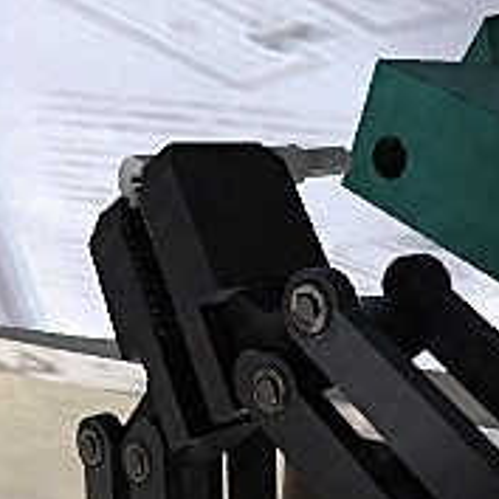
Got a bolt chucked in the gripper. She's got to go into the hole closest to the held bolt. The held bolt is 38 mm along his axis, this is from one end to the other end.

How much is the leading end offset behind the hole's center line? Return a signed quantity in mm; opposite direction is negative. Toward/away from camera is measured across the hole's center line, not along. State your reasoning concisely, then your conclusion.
Leading end at (340, 160), hole at (389, 157)
Gap along the axis ≈ 17.4 mm
Pushed straight in, it lands at (413, 154)
Its miss has a component of 23.7 px toward the viewer
Scale that way ≈ 4.69 px/mm
Offset = 23.7 / 4.69 = 5.1 mm
Final answer: -5.1
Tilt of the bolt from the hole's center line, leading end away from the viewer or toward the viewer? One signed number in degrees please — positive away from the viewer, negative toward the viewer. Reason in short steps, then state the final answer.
If it were straight, the bolt would be seen about 43° from end-on
It's seen about 41° from end-on
Its tail end leans 43 - 41 = 2° toward the viewer, so its leading end points away from the viewer
Final answer: 2
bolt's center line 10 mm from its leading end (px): (294, 164)
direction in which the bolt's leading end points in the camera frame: [0.70, -0.08, 0.71]
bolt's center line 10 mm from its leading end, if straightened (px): (292, 163)
